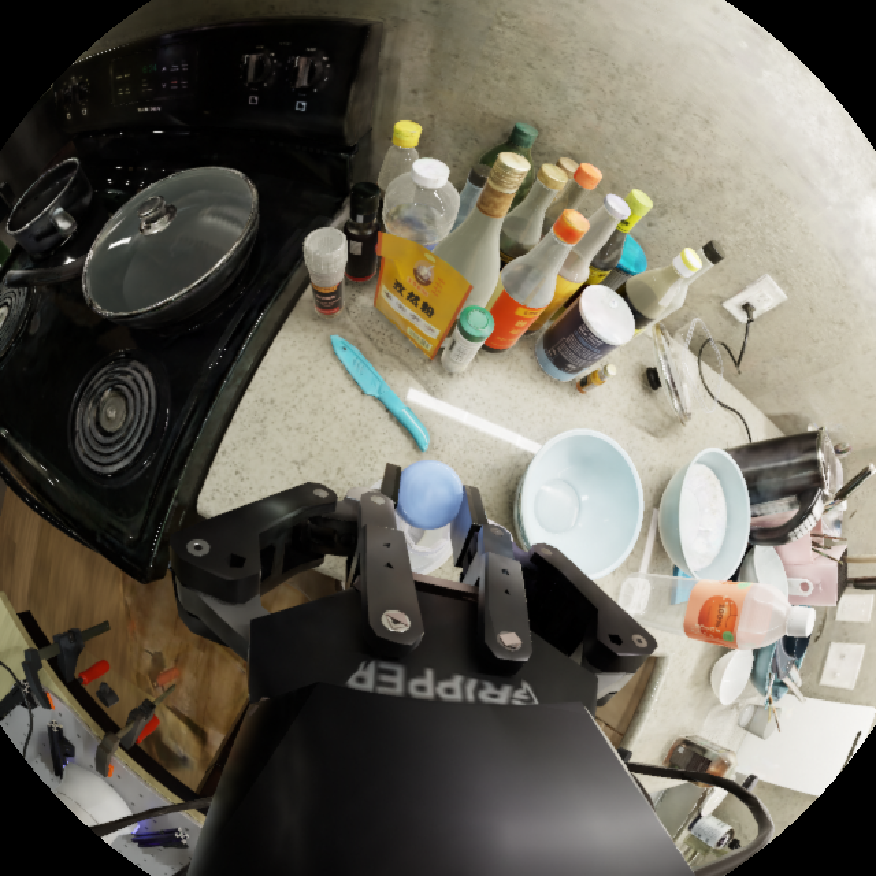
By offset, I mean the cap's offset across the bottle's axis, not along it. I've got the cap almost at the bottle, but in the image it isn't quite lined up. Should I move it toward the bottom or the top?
bottom
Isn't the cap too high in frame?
Yes
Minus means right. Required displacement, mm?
-6.0 mm
